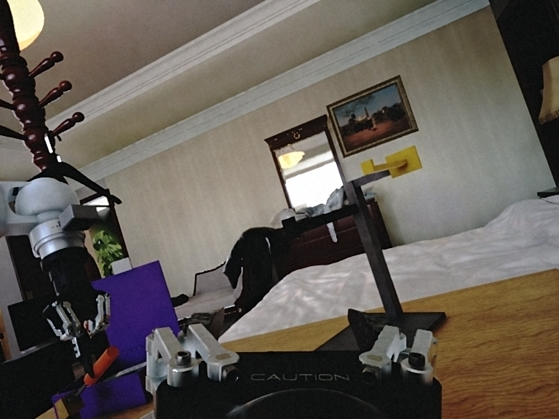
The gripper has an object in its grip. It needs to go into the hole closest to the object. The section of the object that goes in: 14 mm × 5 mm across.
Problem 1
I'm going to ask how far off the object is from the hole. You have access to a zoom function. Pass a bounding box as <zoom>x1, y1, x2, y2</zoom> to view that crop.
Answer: <zoom>30, 319, 130, 419</zoom>
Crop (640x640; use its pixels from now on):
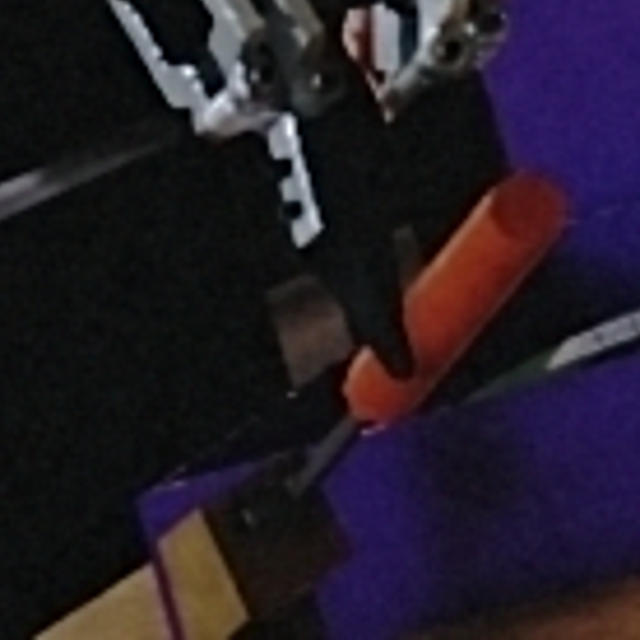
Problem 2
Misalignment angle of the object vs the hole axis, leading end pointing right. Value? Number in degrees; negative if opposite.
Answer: 4.6
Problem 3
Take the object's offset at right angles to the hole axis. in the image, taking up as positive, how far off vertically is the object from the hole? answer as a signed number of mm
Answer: -2 mm
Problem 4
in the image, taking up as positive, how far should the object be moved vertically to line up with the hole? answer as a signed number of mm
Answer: +2 mm
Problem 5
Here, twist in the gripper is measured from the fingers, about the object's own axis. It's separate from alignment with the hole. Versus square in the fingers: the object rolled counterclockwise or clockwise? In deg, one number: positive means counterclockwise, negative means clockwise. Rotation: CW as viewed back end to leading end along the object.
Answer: 6.0
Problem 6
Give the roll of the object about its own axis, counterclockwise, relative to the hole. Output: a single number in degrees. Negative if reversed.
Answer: -3.3
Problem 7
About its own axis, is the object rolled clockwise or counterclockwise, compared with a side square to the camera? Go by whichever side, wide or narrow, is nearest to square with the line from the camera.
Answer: Clockwise
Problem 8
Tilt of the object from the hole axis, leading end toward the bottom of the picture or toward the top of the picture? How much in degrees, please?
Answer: Down, 6.8°
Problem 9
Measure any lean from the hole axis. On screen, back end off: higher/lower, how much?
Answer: Higher, 6.8°
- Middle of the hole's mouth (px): [261, 502]
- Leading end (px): [273, 506]
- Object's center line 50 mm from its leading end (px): [363, 396]
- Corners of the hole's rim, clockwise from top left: [223, 509], [287, 472], [298, 496], [235, 534]
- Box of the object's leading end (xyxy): [239, 482, 307, 531]
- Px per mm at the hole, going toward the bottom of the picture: 4.7
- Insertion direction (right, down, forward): [-0.69, 0.59, 0.41]
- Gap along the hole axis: 5 mm
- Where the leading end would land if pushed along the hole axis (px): [264, 515]
